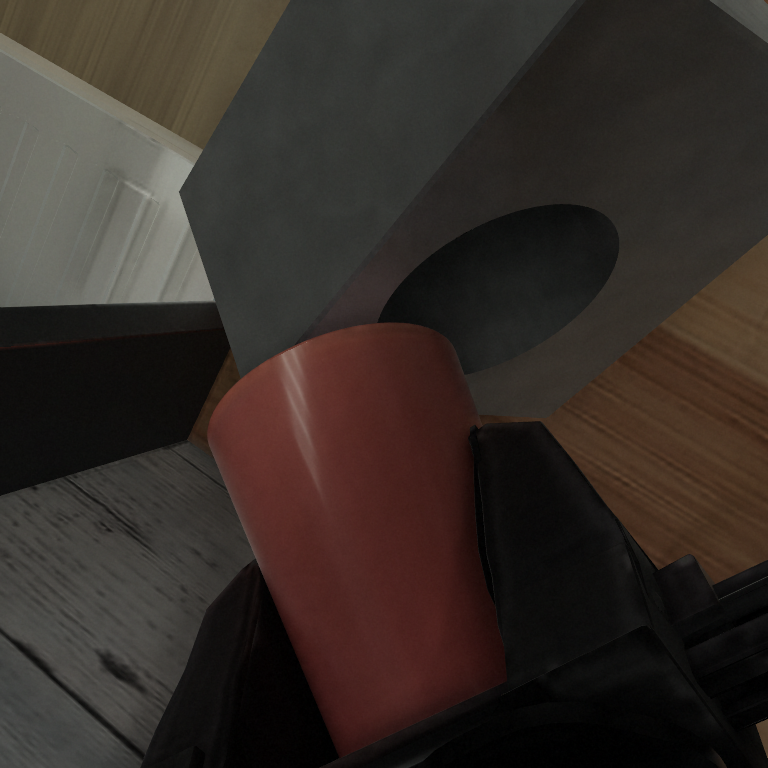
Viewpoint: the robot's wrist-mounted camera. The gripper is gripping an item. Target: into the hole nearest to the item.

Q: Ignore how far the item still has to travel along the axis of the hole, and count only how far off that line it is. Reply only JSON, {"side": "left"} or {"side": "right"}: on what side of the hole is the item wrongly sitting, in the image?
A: {"side": "left"}
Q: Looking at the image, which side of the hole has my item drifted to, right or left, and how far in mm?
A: Left, 32.1 mm
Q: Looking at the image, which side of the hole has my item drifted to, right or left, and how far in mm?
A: Left, 32.1 mm
